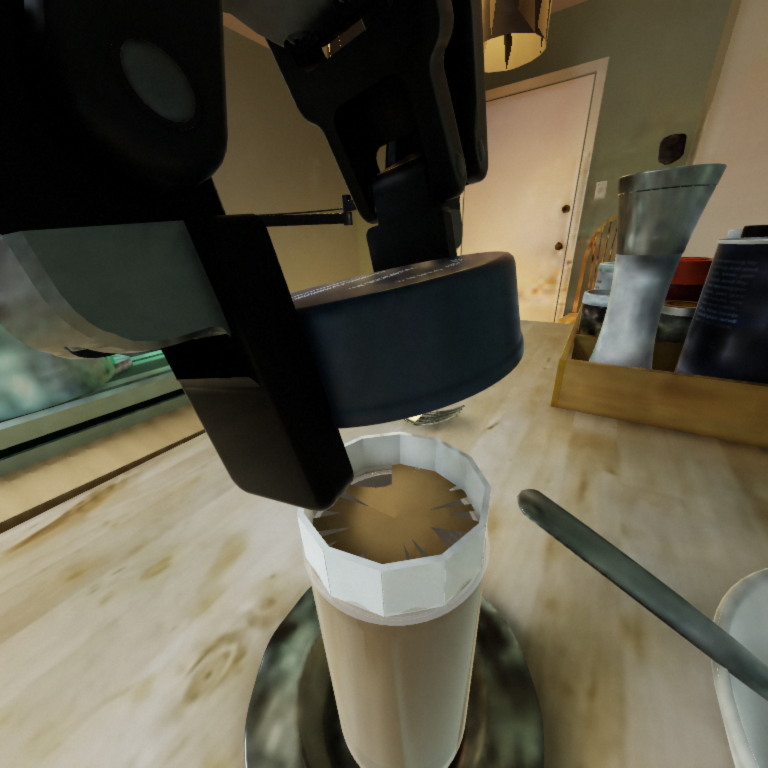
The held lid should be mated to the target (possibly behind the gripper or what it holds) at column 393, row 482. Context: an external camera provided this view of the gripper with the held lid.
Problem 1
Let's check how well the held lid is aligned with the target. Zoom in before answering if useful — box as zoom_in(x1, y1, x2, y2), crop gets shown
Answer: zoom_in(140, 210, 560, 630)
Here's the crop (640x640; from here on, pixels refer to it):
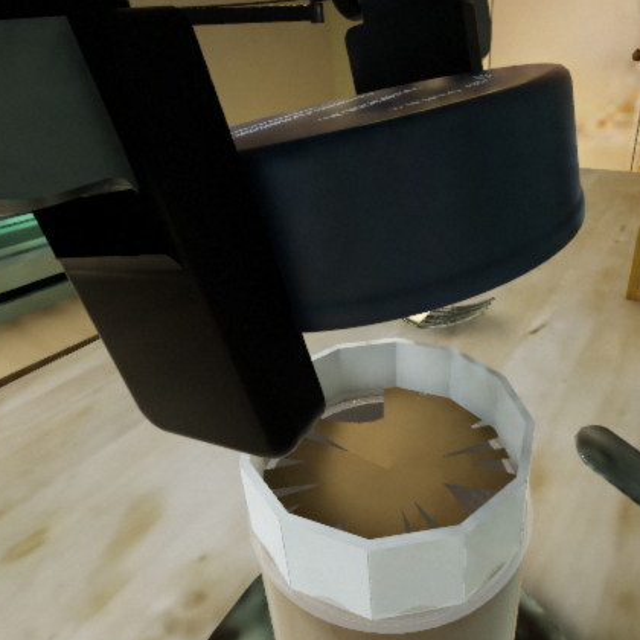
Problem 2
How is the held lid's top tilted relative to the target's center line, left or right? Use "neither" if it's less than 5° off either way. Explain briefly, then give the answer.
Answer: Leading end at [374, 231]
10 mm back along its center line: [358, 157]
If it were straight, that would be at [371, 155]
The difference has a component of 13.0 px left
At about 7.96 px/mm, that's 13.0 / 7.96 = 1.6 mm
Its top leans asin(1.6 / 10) = 9° that way, so its leading end points right
Answer: left
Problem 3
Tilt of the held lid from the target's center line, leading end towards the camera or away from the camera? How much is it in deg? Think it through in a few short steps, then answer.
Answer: Leading end at [374, 231]
10 mm back along its center line: [358, 157]
If it were straight, that would be at [371, 155]
The difference has a component of 0.5 px away from the camera
At about 1.63 px/mm, that's 0.5 / 1.63 = 0.3 mm
Its top leans asin(0.3 / 10) = 2° that way, so its leading end points towards the camera
Answer: 2° towards
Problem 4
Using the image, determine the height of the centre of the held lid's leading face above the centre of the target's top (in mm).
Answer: 31.1
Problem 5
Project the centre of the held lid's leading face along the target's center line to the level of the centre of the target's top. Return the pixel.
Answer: [383, 414]
